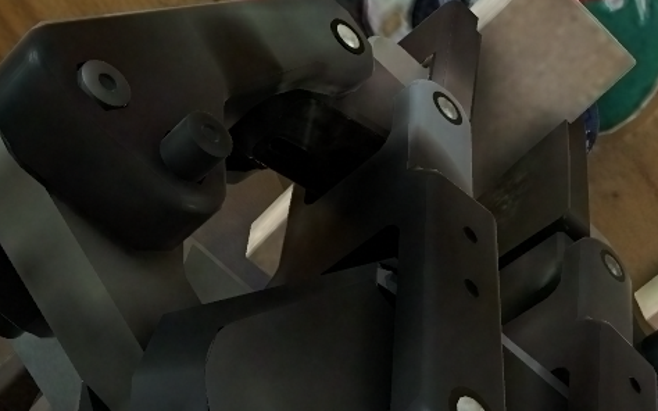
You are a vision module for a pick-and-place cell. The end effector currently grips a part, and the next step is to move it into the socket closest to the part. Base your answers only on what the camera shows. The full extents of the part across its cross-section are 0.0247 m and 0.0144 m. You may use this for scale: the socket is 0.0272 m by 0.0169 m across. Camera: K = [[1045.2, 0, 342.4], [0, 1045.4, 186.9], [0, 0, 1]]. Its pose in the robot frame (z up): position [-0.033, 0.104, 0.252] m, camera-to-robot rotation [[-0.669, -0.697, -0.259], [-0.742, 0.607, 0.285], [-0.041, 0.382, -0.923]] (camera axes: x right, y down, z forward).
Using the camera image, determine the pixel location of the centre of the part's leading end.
(294, 279)
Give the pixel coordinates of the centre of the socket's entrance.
(237, 306)
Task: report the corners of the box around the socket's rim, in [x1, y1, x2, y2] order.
[176, 243, 291, 372]
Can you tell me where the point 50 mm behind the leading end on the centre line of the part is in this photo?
(478, 105)
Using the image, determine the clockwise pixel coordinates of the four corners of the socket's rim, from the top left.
(192, 243), (291, 328), (283, 372), (176, 282)
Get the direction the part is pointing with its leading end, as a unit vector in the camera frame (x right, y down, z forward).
[-0.69, 0.67, 0.28]
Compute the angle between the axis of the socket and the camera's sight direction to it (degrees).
63.9°
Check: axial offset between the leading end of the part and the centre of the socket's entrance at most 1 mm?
no
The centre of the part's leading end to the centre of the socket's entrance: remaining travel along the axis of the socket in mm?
11 mm
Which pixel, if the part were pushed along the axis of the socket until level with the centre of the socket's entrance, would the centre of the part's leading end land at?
(257, 312)
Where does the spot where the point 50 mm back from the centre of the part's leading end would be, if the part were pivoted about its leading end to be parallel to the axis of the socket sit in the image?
(480, 108)
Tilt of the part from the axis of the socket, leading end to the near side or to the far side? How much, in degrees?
near side, 1.2°
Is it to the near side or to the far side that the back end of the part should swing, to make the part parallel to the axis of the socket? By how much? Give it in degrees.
near side, 1.2°
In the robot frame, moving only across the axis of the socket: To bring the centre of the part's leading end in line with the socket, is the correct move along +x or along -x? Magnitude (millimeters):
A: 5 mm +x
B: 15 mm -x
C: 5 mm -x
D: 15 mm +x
A
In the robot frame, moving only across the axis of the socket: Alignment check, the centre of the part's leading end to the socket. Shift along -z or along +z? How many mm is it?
+z, 4 mm
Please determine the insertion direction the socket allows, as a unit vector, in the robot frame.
[-0.06, 1.00, 0.00]
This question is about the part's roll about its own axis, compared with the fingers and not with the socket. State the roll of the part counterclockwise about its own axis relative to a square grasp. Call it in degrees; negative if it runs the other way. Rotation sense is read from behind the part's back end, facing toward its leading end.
-1.6
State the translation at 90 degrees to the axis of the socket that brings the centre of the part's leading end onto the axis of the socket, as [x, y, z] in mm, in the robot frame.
[4.8, 0.3, 3.6]
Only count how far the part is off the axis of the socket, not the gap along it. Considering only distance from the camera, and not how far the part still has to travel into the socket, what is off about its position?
It is too far from the camera
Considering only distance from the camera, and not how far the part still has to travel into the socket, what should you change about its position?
Move it closer to the camera
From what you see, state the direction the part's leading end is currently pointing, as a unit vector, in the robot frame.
[-0.07, 1.00, 0.02]
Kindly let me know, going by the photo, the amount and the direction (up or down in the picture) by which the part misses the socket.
Down, 4 mm
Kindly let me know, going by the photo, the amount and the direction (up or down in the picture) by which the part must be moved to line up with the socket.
Up, 4 mm
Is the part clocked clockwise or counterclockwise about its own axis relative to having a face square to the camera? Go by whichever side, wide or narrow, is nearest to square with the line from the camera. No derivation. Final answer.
counterclockwise
